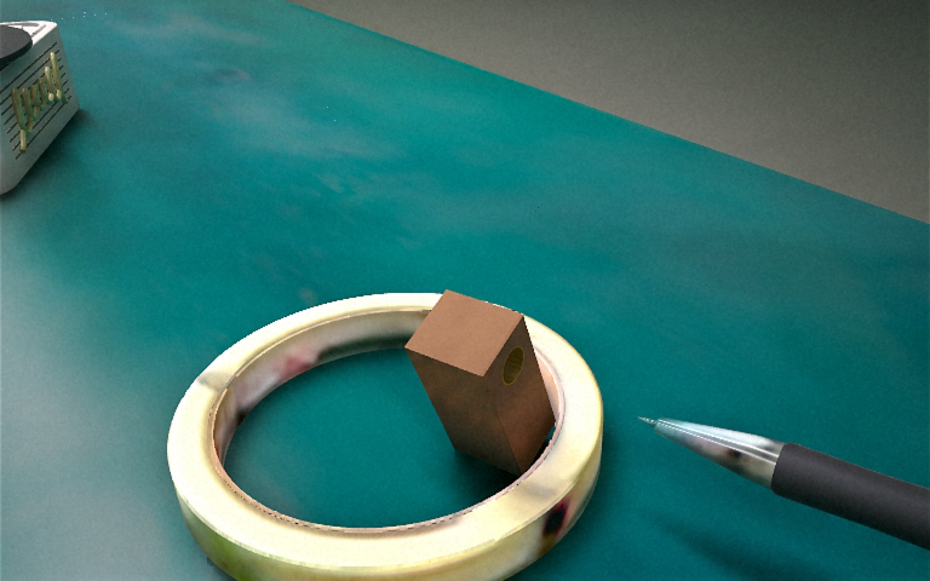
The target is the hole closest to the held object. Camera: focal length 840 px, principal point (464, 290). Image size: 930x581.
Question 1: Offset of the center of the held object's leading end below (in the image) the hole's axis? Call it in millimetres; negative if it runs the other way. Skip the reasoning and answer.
1.2

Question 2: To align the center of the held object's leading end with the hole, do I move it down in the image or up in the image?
up

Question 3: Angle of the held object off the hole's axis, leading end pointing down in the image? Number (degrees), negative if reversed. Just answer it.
0.7

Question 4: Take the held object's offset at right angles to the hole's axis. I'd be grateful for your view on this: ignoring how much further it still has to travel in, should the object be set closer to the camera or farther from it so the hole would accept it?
closer

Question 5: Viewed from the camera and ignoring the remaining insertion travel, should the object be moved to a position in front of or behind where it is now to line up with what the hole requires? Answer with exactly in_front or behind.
in_front

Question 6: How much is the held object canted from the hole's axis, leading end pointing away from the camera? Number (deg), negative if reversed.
0.7

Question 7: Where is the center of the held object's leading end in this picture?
(639, 417)

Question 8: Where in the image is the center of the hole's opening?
(513, 365)

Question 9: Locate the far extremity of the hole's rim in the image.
(520, 368)

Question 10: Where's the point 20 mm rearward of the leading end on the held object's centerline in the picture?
(744, 454)

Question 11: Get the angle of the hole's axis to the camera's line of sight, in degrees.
64.4

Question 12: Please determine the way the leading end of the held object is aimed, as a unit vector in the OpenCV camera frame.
[-0.82, -0.25, 0.51]

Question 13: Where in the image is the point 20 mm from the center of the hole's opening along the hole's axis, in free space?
(606, 399)

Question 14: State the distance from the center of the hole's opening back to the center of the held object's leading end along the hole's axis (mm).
24.3

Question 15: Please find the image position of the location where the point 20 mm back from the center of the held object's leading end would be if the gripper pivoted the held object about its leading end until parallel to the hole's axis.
(743, 455)

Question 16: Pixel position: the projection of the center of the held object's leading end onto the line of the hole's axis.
(628, 406)

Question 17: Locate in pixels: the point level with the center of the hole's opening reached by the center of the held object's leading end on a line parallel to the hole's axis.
(528, 377)
